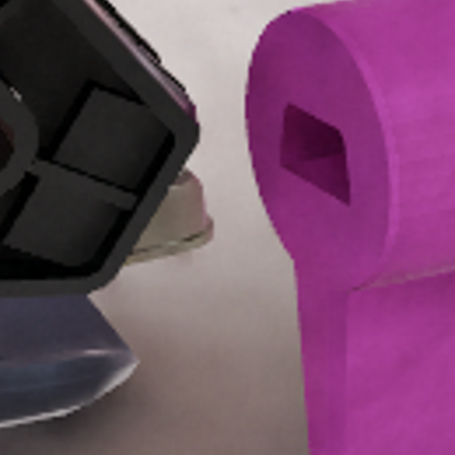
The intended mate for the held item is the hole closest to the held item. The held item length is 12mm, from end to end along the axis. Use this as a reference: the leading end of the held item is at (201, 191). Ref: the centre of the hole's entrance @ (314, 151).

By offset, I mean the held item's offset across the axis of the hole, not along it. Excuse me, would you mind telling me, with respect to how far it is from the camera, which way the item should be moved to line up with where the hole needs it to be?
Nearer the camera

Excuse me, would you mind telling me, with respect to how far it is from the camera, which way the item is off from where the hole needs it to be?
Too far from the camera

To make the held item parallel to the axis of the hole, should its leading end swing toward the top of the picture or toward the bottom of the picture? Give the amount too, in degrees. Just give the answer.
down, 1.4 deg
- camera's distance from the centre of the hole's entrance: 18.3 cm
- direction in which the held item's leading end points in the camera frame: [0.94, -0.19, 0.28]
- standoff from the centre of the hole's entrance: 6.2 mm
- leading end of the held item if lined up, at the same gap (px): (230, 167)
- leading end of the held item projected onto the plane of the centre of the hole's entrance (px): (282, 175)
